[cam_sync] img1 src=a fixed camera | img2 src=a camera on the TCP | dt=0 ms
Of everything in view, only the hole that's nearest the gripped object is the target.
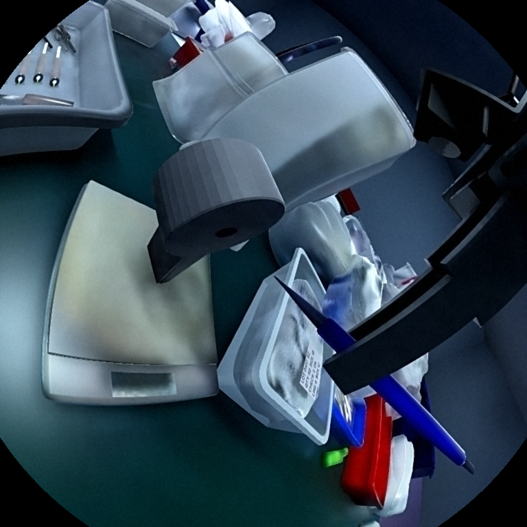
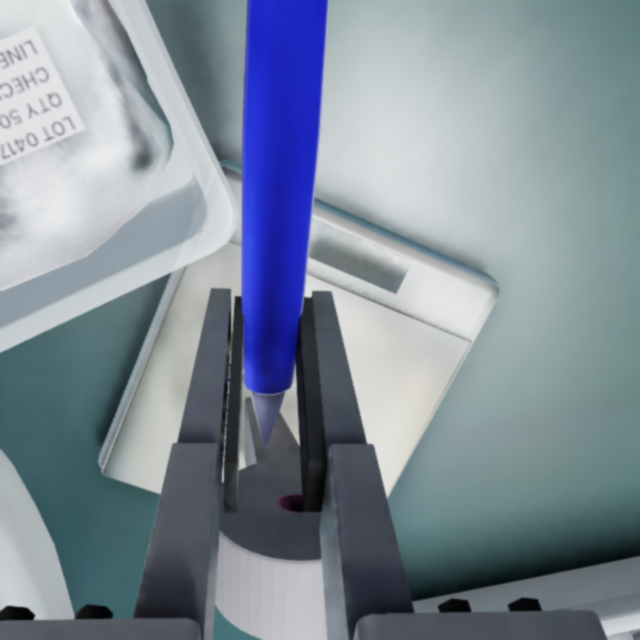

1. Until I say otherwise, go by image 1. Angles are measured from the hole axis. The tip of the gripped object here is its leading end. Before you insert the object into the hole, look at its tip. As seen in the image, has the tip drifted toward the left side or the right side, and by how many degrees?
The left side, 23 degrees
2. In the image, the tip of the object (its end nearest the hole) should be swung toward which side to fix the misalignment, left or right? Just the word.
right
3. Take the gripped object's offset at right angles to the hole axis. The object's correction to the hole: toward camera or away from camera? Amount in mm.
Toward camera, 4 mm.
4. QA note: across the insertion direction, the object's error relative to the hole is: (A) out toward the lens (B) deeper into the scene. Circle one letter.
B
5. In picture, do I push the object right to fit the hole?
No
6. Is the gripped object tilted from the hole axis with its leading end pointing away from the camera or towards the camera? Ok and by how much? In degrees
Away, 15°
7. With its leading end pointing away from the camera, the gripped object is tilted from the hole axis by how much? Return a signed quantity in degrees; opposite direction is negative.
15
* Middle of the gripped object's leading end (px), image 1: x=274, y=275
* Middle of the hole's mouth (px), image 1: x=226, y=232
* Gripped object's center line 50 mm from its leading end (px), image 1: x=369, y=369
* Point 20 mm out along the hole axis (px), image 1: x=245, y=283
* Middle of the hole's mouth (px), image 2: x=298, y=503
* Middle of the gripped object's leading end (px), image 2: x=265, y=448
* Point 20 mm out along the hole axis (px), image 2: x=301, y=437
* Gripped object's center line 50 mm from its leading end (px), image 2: x=272, y=307
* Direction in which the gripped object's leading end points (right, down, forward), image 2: [-0.09, 0.68, 0.72]
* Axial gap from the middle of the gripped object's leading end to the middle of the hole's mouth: 21 mm
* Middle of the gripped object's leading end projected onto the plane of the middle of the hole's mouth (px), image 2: x=263, y=519
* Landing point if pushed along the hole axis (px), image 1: x=254, y=225
